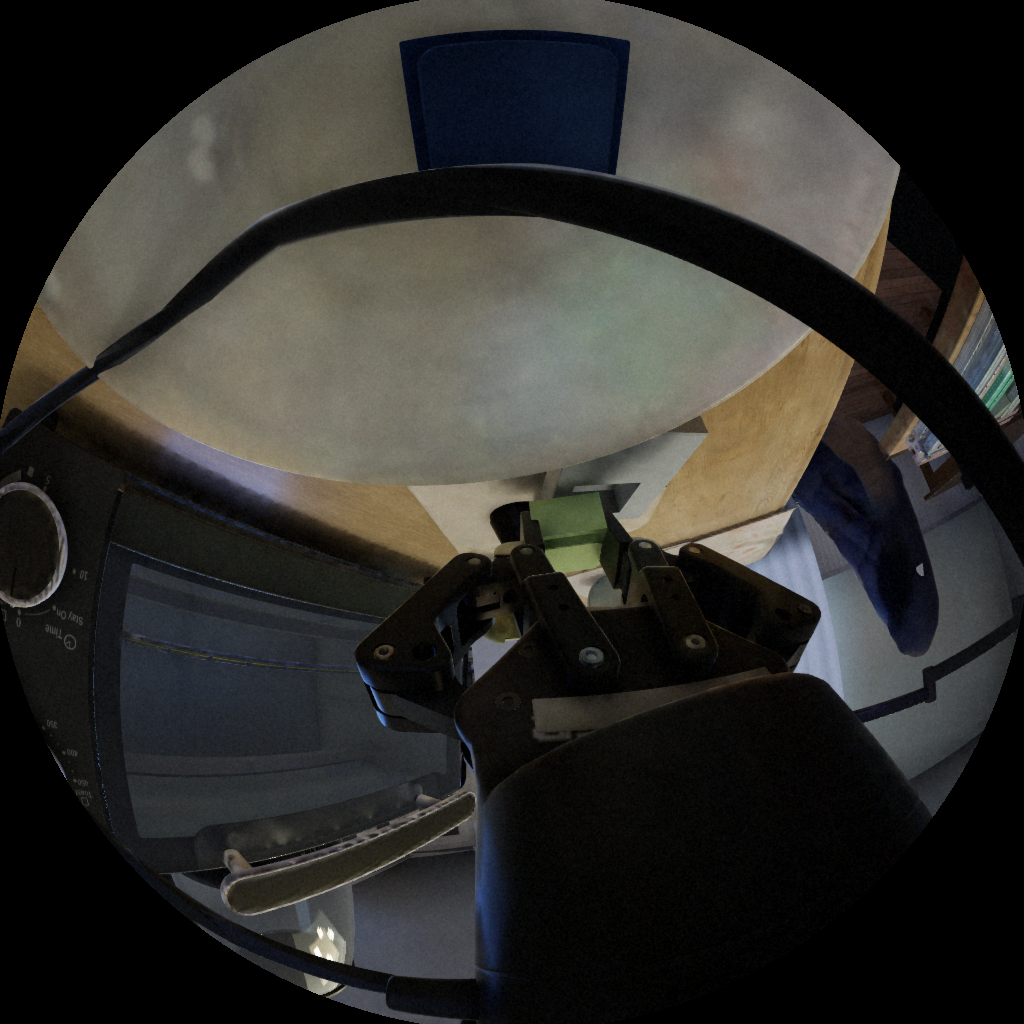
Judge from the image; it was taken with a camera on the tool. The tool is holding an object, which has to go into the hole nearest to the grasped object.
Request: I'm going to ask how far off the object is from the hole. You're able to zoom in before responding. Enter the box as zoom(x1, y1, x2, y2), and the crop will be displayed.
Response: zoom(430, 390, 690, 650)
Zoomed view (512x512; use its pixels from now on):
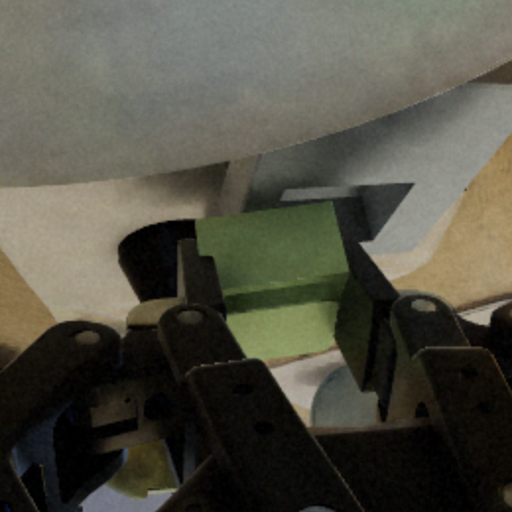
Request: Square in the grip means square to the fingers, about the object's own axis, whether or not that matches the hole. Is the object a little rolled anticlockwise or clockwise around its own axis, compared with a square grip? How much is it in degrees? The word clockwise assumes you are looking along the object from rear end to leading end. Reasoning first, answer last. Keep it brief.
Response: Across its leading end, its midline runs from (201, 256) to (328, 239)
Square in the fingers, that would run from (200, 251) to (326, 244)
So it's rolled about 9° anticlockwise
So: 9° anticlockwise
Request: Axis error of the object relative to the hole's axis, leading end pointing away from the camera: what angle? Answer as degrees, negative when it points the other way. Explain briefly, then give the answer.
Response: If it were straight, the object would be seen about 67° from end-on
It's seen about 57° from end-on
Its rear end leans 67 - 57 = 10° nearer to the camera, so its leading end points further from the camera
So: 10
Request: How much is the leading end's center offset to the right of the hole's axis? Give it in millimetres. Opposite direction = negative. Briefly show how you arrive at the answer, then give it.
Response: Leading end at (265, 247), hole at (333, 217)
Gap along the axis ≈ 6.1 mm
Pushed straight in, it lands at (260, 225)
Its miss has a component of 72.9 px to the left
Scale that way ≈ 3.96 px/mm
Offset = 72.9 / 3.96 = 18.4 mm
So: -18.4
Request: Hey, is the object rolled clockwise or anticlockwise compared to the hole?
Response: anticlockwise
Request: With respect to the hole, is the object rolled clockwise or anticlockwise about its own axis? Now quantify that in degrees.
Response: 10° anticlockwise
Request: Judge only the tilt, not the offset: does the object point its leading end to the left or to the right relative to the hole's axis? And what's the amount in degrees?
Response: 1° left
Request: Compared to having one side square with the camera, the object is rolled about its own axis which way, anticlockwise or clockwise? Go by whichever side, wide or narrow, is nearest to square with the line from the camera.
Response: clockwise
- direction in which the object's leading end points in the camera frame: [-0.07, -0.82, 0.57]
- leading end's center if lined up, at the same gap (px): (338, 239)
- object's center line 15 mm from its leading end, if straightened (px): (275, 305)
